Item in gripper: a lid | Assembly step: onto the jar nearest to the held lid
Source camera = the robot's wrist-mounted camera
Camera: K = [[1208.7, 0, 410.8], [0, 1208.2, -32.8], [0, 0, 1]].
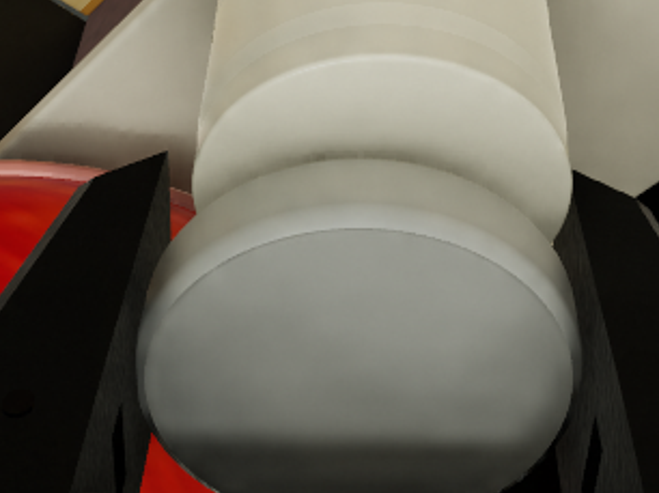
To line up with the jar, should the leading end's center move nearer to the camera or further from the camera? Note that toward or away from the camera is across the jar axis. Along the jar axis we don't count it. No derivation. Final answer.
Nearer

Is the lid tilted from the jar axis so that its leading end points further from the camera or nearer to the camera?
Further

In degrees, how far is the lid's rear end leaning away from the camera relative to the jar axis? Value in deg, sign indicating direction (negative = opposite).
-7.6
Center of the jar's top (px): x=382, y=200
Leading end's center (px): x=361, y=324
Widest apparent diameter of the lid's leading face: 428 px
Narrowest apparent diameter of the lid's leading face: 310 px
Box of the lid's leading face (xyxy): [145, 155, 573, 466]
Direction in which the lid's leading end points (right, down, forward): [-0.02, -0.49, 0.87]
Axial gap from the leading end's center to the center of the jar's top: 6.0 mm
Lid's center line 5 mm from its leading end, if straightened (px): x=360, y=365
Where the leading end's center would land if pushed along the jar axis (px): x=361, y=278
